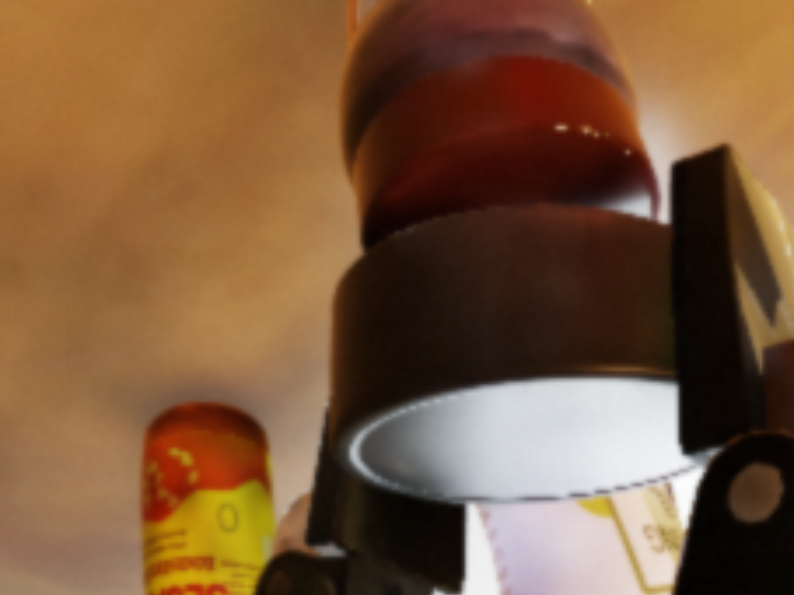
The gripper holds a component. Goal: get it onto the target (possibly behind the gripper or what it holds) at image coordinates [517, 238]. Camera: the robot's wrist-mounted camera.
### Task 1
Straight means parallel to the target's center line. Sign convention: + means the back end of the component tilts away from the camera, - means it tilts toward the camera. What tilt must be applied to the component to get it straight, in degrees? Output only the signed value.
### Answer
-7
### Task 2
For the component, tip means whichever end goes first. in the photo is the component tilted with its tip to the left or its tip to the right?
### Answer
right
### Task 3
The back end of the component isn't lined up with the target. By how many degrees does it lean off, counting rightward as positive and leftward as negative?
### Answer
-9°
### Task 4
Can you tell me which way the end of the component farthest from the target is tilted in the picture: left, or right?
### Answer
Left
